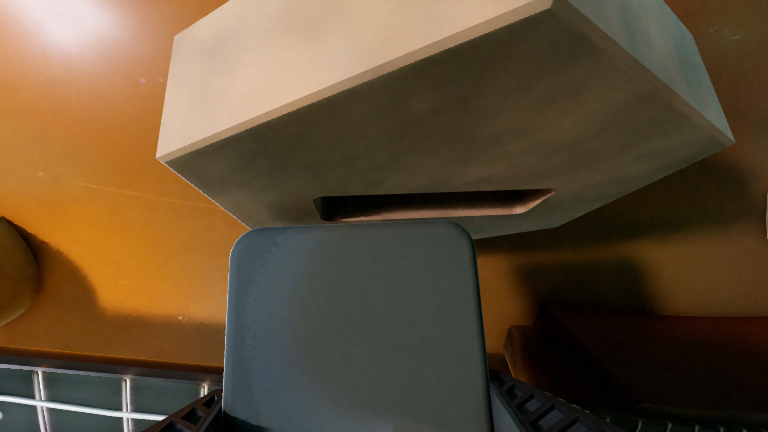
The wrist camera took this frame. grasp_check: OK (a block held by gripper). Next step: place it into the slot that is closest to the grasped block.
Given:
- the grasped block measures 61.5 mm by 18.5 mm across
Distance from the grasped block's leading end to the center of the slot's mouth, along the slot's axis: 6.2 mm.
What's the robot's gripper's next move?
Swing the block's rear end 5° towards the camera, pivoting on its leading end. Shift the block 21.9 mm right and 5.5 mm away from the camera. Then push it straight in.
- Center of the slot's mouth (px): (431, 206)
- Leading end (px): (355, 227)
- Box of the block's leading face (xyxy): [241, 217, 462, 236]
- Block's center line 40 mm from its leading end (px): (359, 384)
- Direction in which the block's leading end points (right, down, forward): [-0.05, -0.98, 0.20]
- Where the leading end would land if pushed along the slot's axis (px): (354, 205)
